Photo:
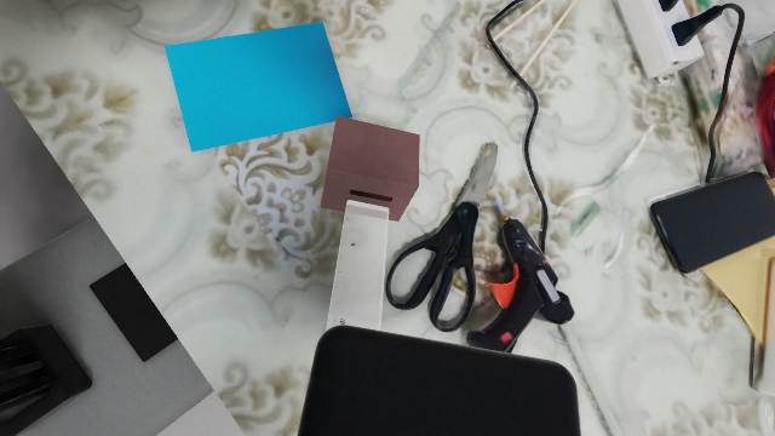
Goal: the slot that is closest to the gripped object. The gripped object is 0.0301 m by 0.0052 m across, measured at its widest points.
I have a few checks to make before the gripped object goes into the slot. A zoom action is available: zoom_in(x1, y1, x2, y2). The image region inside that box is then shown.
zoom_in(270, 180, 470, 380)
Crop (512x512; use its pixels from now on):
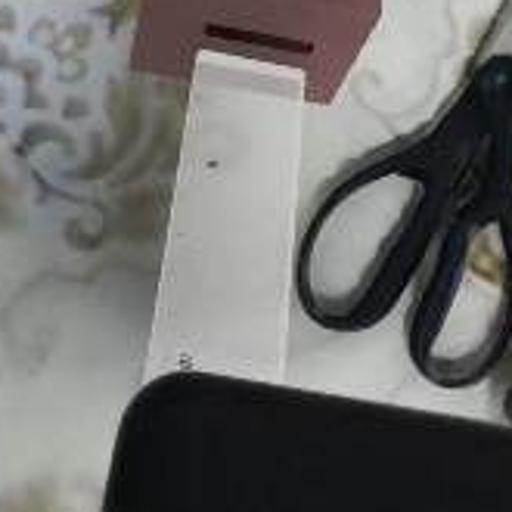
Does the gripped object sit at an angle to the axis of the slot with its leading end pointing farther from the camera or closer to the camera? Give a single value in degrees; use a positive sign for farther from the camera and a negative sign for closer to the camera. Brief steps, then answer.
If it were straight, the gripped object would be seen about 58° from end-on
It's seen about 52° from end-on
Its rear end leans 58 - 52 = 6° closer to the camera, so its leading end points farther from the camera
Answer: 6
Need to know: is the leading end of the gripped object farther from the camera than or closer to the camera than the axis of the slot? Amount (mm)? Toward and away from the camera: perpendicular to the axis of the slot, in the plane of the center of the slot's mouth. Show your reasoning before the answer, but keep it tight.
Leading end at x=251, y=64, slot at x=259, y=39
Gap along the axis ≈ 8.2 mm
Pushed straight in, it lands at x=253, y=40
Its miss has a component of 1.5 px farther from the camera
Scale that way ≈ 1.99 px/mm
Offset = 1.5 / 1.99 = 0.8 mm
Answer: farther, 0.8 mm
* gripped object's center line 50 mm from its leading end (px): x=232, y=225
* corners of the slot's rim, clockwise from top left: x=206, y=22, x=315, y=43, x=309, y=55, x=203, y=34
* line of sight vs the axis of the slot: 56 deg
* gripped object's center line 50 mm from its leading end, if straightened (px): x=233, y=233
